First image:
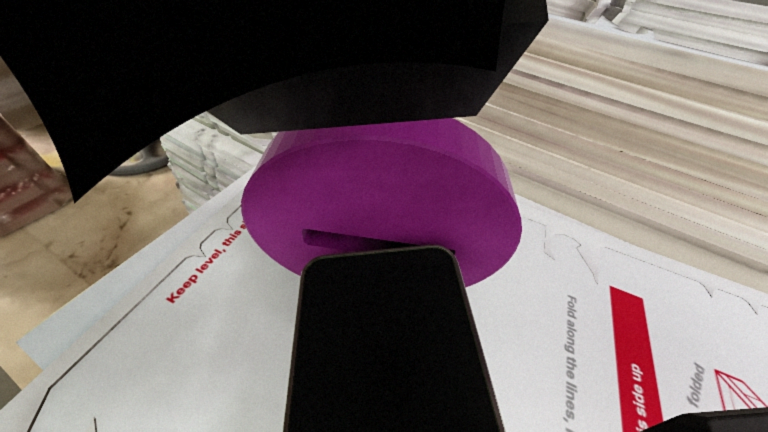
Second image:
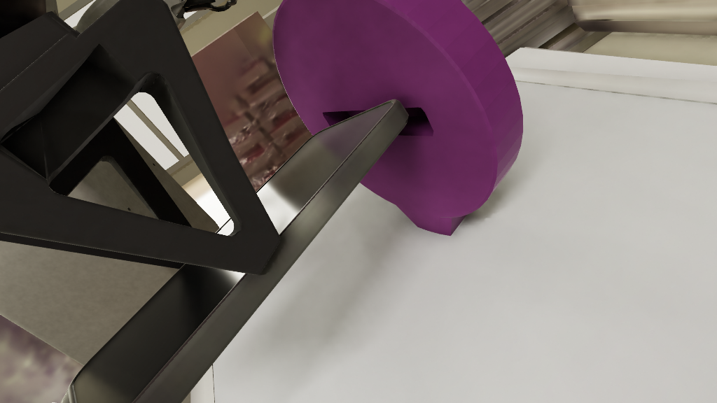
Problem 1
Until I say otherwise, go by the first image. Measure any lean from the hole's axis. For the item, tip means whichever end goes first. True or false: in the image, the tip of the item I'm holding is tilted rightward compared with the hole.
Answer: False
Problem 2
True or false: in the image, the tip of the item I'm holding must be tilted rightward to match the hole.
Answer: True
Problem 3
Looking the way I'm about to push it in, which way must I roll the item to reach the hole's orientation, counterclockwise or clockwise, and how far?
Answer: Clockwise, 10.1°.
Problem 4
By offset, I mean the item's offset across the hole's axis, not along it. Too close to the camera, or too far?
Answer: Too close.
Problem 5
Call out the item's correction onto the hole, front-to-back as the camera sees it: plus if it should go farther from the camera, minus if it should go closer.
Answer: +4.8 mm
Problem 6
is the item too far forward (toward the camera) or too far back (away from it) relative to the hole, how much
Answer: too far forward, 4.8 mm
